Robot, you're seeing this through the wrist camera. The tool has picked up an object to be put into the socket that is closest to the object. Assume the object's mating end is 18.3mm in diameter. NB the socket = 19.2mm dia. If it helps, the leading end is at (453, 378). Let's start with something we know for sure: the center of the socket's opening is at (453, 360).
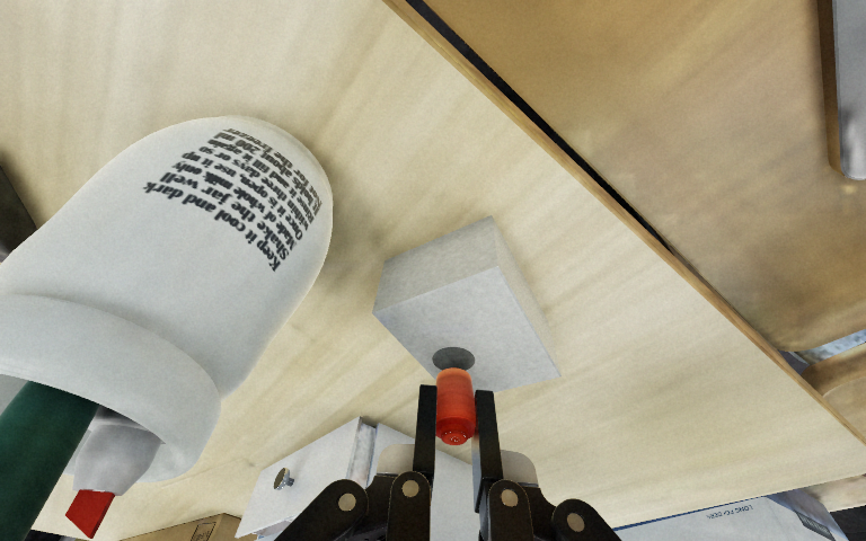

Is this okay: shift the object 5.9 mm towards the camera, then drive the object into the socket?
No. Swing the object's tail end 4 deg away from the camera, pivoting on its leading end. Then make that move, and slide it straight in.
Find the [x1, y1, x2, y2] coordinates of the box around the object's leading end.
[436, 367, 471, 389]
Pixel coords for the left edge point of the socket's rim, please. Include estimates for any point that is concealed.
(432, 359)
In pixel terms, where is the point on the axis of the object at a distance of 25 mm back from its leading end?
(454, 431)
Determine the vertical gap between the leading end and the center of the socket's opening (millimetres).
5.6 mm
